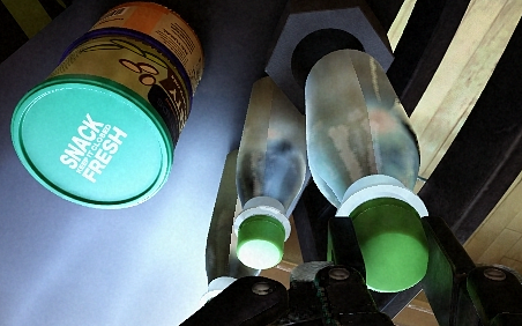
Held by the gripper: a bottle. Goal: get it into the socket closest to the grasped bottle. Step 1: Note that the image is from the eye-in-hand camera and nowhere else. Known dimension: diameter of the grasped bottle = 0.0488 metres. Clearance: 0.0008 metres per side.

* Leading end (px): (346, 89)
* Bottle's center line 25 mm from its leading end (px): (350, 104)
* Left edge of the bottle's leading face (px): (305, 94)
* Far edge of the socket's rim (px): (332, 98)
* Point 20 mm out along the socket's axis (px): (330, 78)
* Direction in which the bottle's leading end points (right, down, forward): [0.02, -0.41, 0.91]
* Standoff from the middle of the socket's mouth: 38 mm
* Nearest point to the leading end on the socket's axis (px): (331, 92)
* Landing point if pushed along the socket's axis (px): (342, 61)
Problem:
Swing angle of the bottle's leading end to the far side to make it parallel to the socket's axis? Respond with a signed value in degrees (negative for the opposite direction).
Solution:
-9
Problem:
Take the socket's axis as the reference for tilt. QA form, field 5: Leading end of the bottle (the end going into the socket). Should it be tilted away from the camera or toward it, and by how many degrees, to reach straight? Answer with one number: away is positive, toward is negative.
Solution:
-9°
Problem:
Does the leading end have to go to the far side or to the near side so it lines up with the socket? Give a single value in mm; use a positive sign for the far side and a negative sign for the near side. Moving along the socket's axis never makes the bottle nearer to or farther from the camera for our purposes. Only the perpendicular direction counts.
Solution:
1
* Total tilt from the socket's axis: 9 degrees
